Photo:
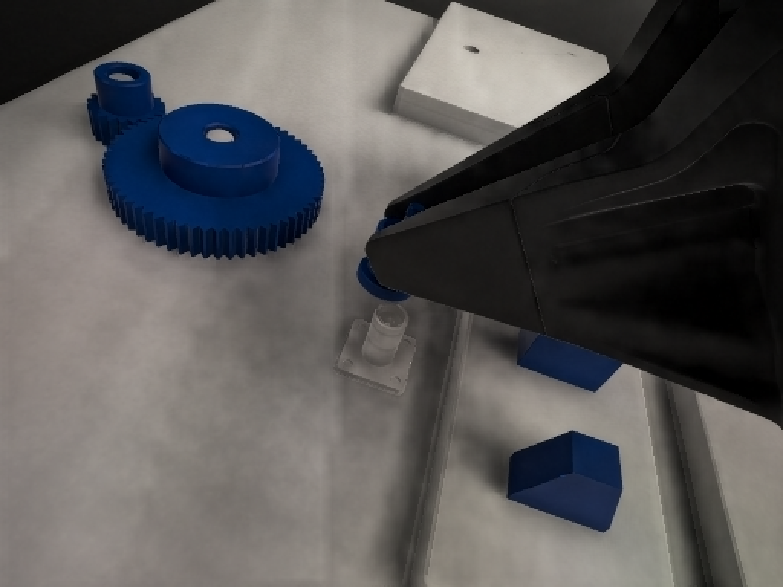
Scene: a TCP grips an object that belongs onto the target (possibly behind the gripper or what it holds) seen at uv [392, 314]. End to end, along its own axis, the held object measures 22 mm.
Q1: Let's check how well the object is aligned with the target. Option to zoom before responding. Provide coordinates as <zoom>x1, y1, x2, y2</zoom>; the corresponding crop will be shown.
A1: <zoom>280, 180, 490, 390</zoom>
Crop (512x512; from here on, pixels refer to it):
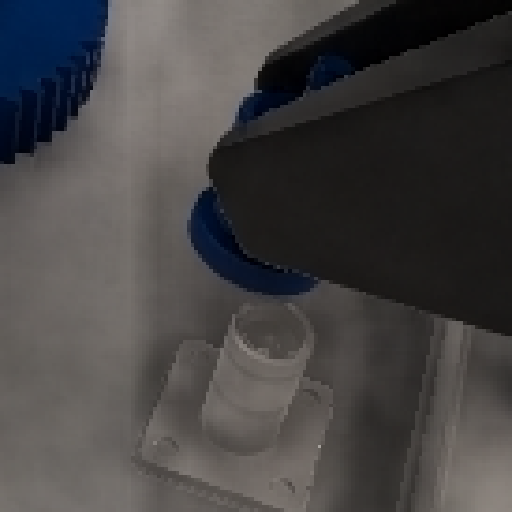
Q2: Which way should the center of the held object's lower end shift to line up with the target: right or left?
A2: Right
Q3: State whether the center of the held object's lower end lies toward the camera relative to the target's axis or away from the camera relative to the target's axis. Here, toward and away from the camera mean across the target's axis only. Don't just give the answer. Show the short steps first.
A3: Leading end at (256, 248), target at (274, 328)
Gap along the axis ≈ 3.4 mm
Pushed straight on, it lands at (248, 271)
Its miss has a component of 45.1 px away from the camera
Scale that way ≈ 7.35 px/mm
Offset = 45.1 / 7.35 = 6.1 mm
So: Away
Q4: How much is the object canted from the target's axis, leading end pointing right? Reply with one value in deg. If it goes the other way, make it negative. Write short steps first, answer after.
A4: Leading end at (256, 248)
20 mm back along its center line: (330, 79)
If it were straight, that would be at (310, 87)
The difference has a component of 16.8 px right
At about 11.58 px/mm, that's 16.8 / 11.58 = 1.5 mm
Its back end leans asin(1.5 / 20) = 4° that way, so its leading end points left
So: -4
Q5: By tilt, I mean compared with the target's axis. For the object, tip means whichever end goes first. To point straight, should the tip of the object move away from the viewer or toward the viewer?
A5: away
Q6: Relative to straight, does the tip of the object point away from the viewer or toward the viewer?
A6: toward
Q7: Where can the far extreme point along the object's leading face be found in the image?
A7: (270, 208)
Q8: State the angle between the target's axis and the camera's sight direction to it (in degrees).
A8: 43
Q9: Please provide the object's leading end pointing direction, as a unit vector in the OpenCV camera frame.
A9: [-0.33, 0.72, 0.61]
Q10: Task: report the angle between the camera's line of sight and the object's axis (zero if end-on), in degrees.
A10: 53
